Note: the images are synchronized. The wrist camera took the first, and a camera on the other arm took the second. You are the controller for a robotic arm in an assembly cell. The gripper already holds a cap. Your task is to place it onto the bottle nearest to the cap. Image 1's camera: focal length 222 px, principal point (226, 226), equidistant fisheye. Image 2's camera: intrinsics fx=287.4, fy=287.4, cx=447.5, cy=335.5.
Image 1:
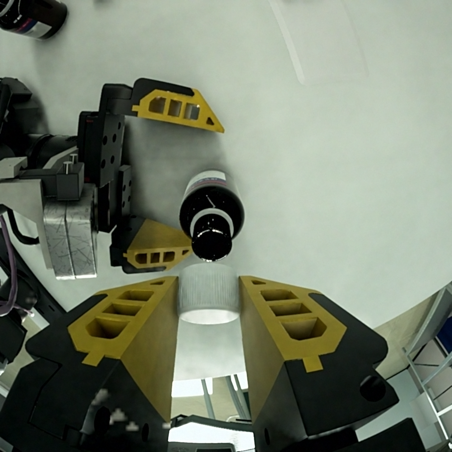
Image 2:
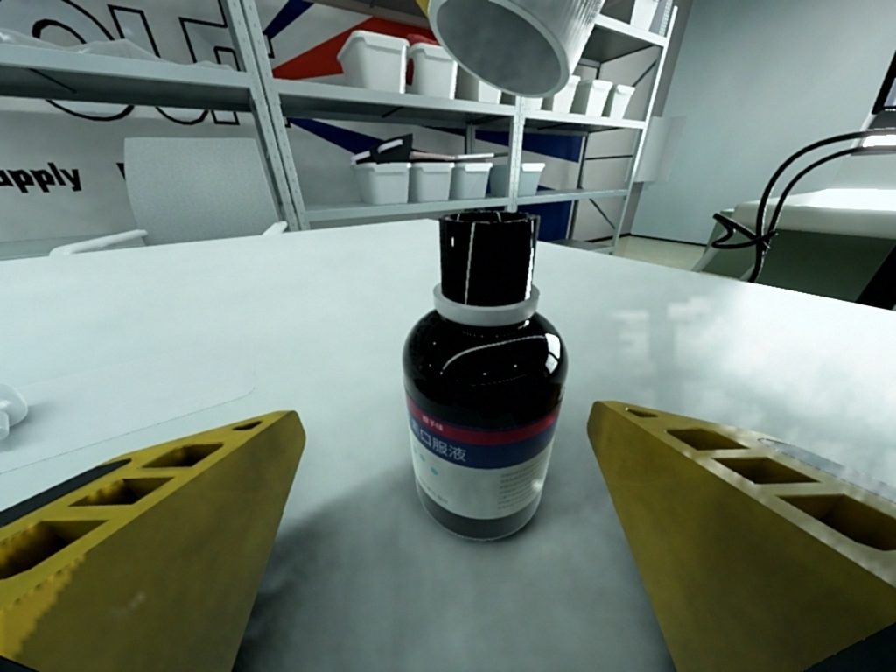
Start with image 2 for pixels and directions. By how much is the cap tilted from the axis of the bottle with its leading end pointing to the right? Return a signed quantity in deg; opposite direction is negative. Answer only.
-22
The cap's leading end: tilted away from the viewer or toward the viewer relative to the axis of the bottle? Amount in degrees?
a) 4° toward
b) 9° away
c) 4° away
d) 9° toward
d
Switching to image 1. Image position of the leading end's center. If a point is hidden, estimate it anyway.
(208, 276)
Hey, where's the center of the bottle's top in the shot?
(211, 245)
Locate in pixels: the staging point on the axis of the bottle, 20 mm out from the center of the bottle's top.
(211, 266)
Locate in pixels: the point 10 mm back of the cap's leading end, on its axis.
(208, 296)
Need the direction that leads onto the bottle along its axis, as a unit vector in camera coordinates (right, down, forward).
[-0.05, -0.46, 0.89]
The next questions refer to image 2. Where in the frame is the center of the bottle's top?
(488, 216)
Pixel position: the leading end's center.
(498, 54)
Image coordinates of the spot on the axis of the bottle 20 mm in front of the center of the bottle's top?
(493, 108)
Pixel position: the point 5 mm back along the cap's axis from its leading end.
(510, 19)
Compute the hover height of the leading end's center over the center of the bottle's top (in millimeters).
27.6
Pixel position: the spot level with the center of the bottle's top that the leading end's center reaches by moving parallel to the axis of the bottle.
(490, 217)
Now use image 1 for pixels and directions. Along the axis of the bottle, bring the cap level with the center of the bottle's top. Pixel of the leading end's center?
(208, 245)
